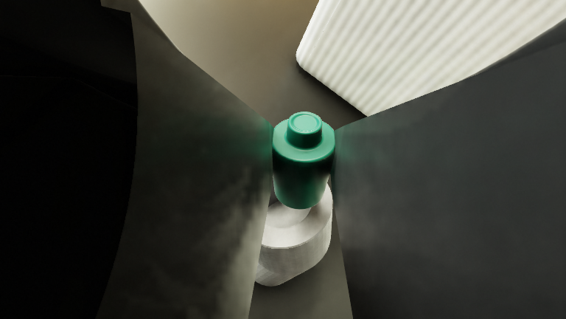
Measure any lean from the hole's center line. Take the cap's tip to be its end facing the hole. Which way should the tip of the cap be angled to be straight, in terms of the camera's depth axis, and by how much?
Away from the camera, 5°
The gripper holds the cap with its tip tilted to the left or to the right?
The tip is tilted to the left.
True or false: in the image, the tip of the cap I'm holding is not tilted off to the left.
False
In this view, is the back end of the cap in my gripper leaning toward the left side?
No
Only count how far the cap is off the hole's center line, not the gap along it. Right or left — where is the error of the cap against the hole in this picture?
Right
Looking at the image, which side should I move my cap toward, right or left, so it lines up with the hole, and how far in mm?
Left, 6.4 mm
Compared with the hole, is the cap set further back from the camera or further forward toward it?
Further forward
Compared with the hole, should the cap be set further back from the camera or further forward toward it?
Further back
